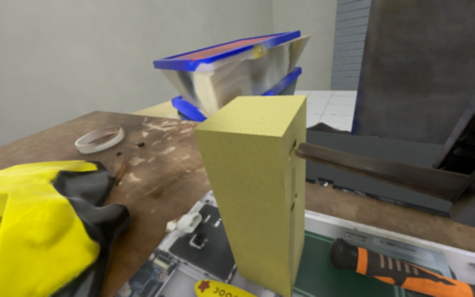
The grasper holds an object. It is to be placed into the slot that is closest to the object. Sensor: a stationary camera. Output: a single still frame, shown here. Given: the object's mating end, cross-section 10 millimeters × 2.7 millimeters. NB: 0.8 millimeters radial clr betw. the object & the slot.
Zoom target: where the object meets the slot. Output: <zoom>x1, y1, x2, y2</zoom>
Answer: <zoom>260, 70, 420, 230</zoom>
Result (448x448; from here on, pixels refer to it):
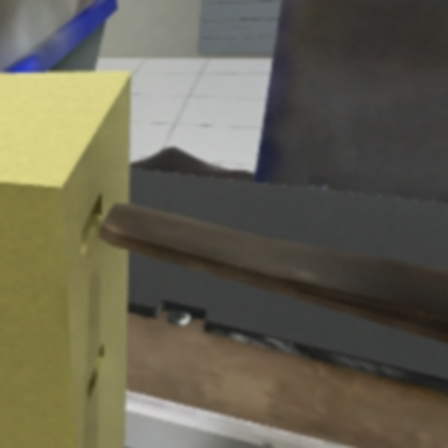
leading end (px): (106, 219)
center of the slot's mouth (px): (92, 223)
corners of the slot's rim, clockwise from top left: (101, 191), (101, 215), (82, 257), (81, 232)
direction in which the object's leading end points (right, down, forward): [-0.86, -0.24, 0.44]
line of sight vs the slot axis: 77.6°
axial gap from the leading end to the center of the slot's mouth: 1.5 mm
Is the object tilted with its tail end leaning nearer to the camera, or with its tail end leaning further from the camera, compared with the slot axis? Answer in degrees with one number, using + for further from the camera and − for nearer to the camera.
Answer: 1.5
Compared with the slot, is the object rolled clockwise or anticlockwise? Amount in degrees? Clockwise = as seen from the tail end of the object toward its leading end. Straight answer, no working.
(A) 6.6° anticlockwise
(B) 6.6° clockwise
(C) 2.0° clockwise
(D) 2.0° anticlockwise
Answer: B
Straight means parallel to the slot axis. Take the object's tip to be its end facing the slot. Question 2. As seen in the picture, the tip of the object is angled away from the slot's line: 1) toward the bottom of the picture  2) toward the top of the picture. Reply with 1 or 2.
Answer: 2
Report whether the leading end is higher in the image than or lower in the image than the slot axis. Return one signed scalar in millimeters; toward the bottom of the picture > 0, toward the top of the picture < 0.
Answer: -0.7
